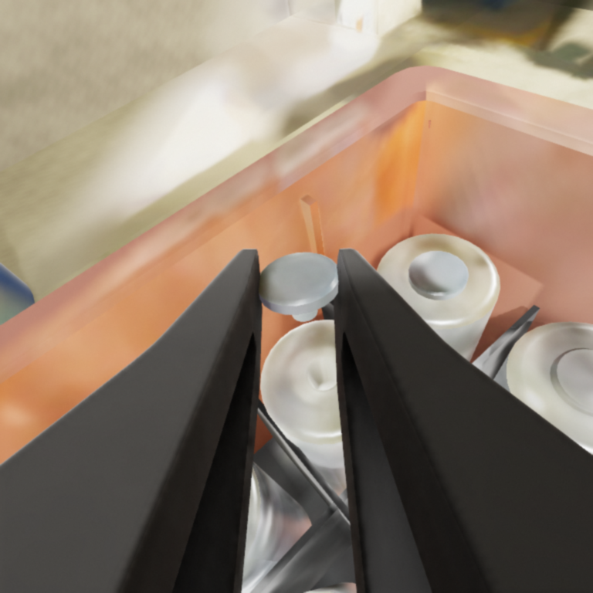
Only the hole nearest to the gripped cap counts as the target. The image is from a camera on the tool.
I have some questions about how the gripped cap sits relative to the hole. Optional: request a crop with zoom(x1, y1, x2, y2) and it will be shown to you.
zoom(230, 250, 390, 410)
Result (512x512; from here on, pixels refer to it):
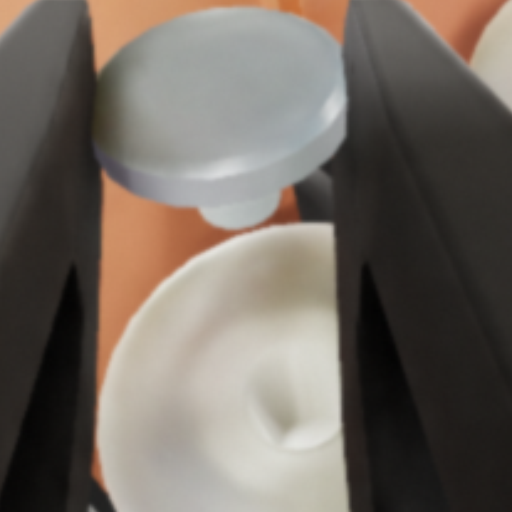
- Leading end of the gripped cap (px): (239, 199)
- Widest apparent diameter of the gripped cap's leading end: 85 px
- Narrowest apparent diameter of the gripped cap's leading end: 58 px
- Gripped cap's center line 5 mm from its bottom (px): (227, 140)
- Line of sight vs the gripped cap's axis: 47 degrees
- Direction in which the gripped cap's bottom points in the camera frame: [0.16, 0.75, 0.65]
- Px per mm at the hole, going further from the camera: 11.8
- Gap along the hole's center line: 2.6 cm
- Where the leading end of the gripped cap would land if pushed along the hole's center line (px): (287, 378)

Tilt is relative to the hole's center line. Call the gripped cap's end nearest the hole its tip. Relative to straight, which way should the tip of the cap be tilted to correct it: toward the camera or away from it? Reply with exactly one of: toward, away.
away

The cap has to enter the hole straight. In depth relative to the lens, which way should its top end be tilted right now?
Toward the lens

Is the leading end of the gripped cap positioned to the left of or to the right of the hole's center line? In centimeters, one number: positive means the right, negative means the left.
0.0

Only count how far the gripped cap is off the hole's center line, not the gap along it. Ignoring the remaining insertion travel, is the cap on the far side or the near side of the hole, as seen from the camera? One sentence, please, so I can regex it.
It is on the far side.

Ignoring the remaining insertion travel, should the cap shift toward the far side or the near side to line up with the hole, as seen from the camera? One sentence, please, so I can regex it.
It should shift toward the near side.
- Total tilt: 14 degrees
